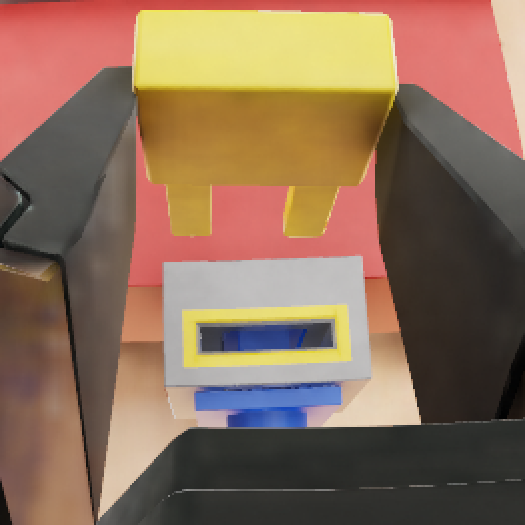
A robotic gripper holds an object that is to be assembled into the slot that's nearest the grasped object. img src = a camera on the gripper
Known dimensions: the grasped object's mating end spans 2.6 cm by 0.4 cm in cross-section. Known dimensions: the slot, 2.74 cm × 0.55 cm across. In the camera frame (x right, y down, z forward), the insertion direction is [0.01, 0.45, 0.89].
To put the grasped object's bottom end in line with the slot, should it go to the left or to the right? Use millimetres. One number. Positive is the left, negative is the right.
-6.5
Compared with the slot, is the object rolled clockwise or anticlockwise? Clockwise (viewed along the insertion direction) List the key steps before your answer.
Across its leading end, its midline runs from (176, 231) to (316, 232)
Matched to the slot, that would run from (176, 234) to (316, 230)
So it's rolled about 2° clockwise
Answer: clockwise
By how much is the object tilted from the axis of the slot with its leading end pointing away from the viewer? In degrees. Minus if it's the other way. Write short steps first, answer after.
If it were straight, the object would be seen about 20° from end-on
It's seen about 20° from end-on
Its rear end leans 20 - 20 = 0°
Answer: 0
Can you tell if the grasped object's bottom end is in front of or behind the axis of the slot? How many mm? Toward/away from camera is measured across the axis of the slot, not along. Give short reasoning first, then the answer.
Leading end at (246, 232), slot at (266, 336)
Gap along the axis ≈ 30.1 mm
Pushed straight in, it lands at (242, 282)
Its miss has a component of 50.0 px away from the viewer
Scale that way ≈ 4.69 px/mm
Offset = 50.0 / 4.69 = 10.7 mm
Answer: behind, 10.7 mm
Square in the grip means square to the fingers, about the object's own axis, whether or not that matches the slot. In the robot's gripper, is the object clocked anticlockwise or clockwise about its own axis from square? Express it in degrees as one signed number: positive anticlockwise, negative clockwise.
0
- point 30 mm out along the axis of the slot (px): (275, 295)
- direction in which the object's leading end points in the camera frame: [0.01, 0.44, 0.90]
